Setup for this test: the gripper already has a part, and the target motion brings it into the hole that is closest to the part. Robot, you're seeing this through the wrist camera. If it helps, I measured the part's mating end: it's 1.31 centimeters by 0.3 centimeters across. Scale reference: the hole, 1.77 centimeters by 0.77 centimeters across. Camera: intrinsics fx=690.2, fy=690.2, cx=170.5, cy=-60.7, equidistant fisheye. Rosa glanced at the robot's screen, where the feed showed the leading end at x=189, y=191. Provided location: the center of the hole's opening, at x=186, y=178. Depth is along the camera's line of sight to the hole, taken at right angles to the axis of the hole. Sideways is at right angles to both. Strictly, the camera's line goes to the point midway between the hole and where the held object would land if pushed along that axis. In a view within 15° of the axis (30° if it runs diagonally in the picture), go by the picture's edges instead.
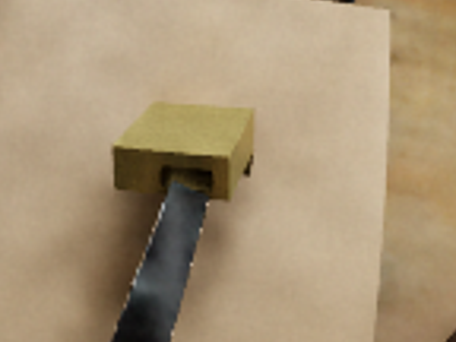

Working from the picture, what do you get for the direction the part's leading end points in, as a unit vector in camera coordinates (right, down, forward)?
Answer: [0.17, -0.14, 0.98]
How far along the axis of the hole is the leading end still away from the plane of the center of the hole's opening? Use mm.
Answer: 0.9 mm
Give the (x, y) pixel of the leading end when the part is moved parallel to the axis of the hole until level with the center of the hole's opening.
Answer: x=190, y=190
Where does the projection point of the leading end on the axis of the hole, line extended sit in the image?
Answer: x=185, y=179
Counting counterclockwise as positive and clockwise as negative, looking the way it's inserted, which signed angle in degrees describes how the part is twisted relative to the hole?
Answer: -25.2°
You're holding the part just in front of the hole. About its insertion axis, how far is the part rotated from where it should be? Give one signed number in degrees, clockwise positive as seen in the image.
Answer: +25.2°
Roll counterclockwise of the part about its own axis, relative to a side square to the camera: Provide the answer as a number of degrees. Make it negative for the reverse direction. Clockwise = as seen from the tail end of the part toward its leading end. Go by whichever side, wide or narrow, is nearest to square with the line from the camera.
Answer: -9.0
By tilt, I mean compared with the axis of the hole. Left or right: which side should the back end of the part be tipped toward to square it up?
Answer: Left
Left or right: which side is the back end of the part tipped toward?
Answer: Right
